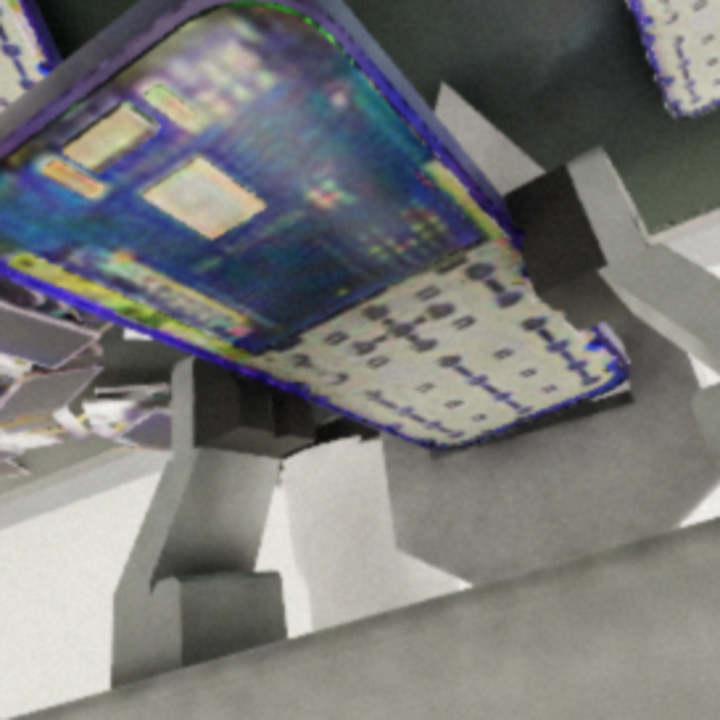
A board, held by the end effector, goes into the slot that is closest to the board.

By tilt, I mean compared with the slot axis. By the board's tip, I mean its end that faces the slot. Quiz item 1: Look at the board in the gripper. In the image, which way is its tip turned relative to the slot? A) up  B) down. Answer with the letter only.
B

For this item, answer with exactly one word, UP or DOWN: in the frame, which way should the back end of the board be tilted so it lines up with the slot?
DOWN

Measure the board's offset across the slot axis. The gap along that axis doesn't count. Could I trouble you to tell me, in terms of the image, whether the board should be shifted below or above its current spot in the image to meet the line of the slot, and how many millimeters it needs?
Below, 2.7 mm

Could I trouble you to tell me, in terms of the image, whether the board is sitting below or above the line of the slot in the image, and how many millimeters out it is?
Above, 2.7 mm

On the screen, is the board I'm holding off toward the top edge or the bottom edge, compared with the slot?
top

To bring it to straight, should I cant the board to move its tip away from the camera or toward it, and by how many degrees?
Tip away from the camera, 4°

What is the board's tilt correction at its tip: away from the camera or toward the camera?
The tip needs 4° away from the camera.

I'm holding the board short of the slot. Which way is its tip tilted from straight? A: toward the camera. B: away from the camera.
A

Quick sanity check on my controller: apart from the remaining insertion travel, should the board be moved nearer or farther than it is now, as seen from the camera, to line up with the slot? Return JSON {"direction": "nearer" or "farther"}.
{"direction": "farther"}

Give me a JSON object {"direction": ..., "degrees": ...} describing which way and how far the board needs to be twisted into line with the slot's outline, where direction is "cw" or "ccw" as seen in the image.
{"direction": "cw", "degrees": 5}

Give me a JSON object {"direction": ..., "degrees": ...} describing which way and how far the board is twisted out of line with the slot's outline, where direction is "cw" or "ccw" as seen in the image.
{"direction": "ccw", "degrees": 5}

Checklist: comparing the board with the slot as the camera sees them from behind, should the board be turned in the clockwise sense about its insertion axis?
Yes
